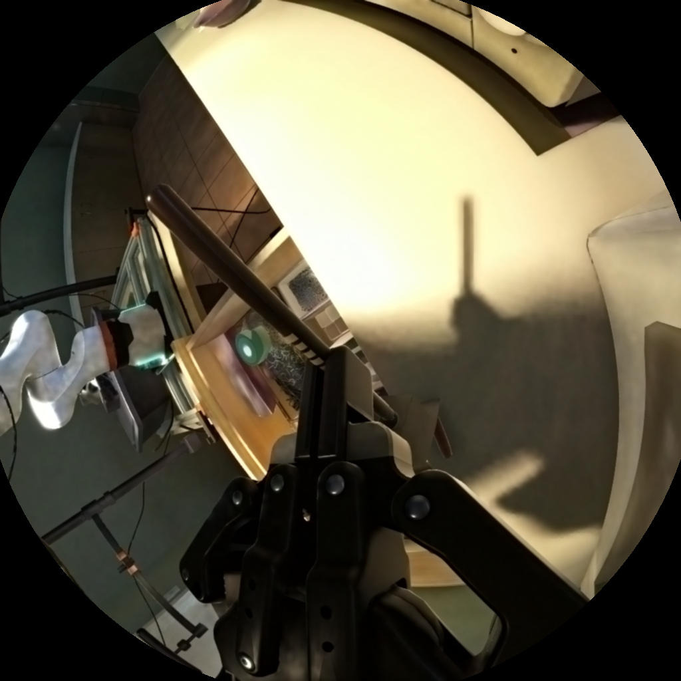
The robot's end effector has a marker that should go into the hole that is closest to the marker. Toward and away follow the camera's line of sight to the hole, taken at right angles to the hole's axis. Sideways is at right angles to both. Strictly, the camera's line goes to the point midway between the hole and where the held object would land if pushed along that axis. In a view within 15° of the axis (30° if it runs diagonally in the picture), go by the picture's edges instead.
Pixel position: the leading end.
(392, 418)
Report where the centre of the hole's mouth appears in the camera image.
(387, 421)
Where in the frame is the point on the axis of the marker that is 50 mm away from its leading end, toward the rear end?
(339, 371)
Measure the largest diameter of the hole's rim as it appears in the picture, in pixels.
23 px
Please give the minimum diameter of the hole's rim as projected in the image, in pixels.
16 px
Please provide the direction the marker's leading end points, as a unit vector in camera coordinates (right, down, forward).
[0.53, 0.57, 0.63]
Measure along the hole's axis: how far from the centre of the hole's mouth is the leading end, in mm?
2.8 mm
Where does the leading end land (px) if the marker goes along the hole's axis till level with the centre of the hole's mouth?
(395, 421)
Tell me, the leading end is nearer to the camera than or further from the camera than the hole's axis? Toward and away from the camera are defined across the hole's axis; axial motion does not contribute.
nearer
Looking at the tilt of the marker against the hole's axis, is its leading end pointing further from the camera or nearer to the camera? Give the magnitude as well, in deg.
further, 14°
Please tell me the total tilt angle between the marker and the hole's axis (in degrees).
14°
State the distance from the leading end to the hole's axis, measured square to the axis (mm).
4.8 mm
